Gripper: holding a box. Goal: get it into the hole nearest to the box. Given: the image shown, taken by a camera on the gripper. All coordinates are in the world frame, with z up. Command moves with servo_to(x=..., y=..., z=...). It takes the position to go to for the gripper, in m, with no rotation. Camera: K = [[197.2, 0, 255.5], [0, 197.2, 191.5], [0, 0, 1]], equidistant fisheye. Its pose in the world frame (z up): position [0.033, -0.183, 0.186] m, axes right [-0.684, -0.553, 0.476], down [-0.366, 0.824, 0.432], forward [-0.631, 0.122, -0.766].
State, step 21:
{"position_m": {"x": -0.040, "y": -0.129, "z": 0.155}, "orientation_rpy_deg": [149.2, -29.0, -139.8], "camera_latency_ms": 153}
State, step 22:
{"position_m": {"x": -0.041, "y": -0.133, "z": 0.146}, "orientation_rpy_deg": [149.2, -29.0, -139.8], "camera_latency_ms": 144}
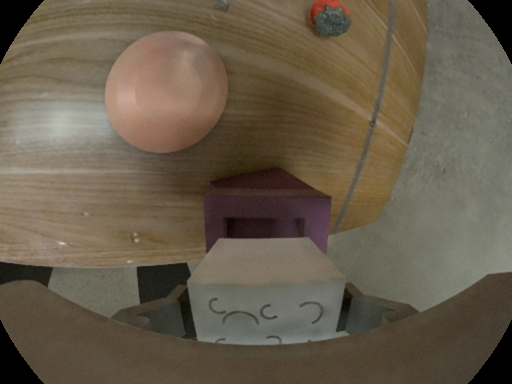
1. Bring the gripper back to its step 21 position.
servo_to(x=-0.040, y=-0.129, z=0.155)
